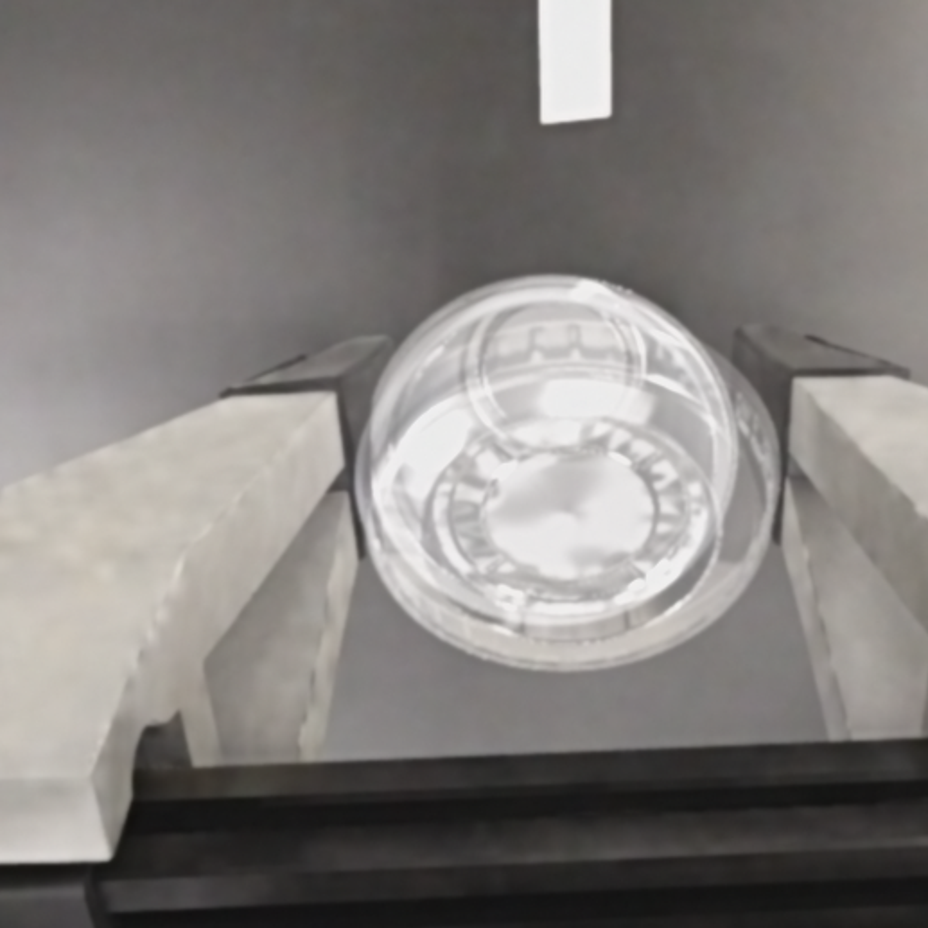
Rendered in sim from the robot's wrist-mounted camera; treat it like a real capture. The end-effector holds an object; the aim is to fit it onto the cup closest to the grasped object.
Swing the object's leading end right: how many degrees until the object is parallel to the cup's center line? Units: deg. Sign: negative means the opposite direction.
1
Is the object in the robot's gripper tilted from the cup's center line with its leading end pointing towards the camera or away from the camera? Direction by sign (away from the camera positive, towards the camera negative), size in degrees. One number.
-17
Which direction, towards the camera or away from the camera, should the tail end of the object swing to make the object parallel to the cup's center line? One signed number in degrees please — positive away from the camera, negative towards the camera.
-17
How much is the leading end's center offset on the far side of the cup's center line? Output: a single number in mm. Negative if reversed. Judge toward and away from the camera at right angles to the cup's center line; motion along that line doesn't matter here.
0.4
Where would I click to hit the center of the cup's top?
(551, 461)
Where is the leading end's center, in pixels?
(569, 487)
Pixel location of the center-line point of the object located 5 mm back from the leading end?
(570, 517)
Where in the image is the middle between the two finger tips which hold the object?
(563, 350)
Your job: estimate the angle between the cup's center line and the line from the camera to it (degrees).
22°
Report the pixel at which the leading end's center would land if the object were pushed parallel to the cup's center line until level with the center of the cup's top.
(569, 464)
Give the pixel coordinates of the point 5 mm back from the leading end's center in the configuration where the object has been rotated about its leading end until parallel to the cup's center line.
(569, 506)
